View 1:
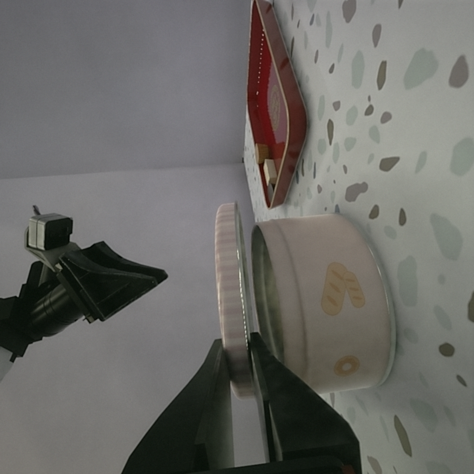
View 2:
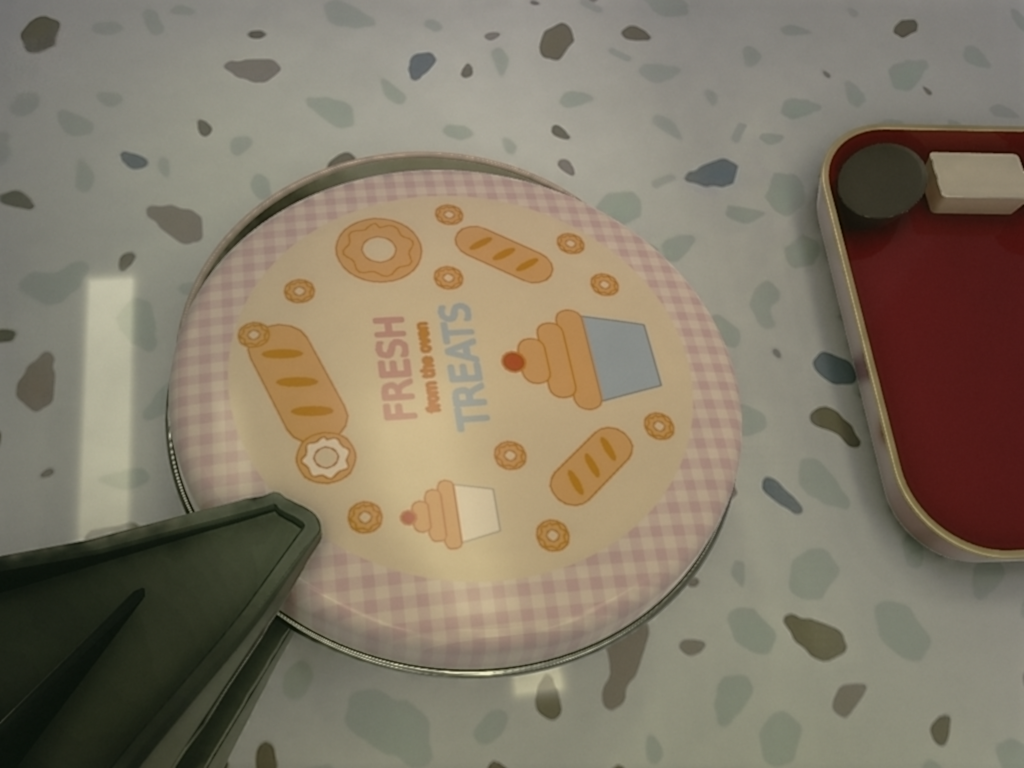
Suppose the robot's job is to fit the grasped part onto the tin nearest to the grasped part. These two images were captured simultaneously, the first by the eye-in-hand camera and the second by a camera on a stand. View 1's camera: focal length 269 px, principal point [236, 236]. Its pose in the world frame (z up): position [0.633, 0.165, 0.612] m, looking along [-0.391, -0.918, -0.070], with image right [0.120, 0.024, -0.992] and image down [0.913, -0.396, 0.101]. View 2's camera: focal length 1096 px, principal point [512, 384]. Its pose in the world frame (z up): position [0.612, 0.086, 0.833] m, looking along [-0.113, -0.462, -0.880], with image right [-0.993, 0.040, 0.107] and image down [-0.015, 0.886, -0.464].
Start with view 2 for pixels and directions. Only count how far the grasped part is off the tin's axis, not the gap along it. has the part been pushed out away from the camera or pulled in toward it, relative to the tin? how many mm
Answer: pulled in toward the camera, 21.4 mm
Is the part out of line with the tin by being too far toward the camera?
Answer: Yes
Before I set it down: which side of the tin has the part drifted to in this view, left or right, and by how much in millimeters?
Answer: Right, 8.0 millimeters
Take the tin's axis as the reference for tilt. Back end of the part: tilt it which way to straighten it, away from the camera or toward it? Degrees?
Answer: Toward the camera, 6.6°
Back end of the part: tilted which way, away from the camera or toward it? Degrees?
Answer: Away from the camera, 6.6°
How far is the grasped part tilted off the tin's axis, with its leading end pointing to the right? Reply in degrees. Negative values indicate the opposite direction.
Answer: -1.4
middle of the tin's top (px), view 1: [263, 303]
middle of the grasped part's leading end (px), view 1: [248, 293]
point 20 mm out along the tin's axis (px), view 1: [238, 306]
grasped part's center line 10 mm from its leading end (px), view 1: [235, 294]
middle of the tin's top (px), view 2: [434, 349]
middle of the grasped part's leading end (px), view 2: [460, 403]
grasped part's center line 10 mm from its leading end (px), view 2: [464, 380]
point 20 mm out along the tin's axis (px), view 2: [438, 309]
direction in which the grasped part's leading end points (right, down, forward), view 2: [-0.14, 0.56, 0.82]
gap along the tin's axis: 12.5 mm
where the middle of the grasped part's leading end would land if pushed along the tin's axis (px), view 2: [457, 425]
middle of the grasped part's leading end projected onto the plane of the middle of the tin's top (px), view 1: [265, 291]
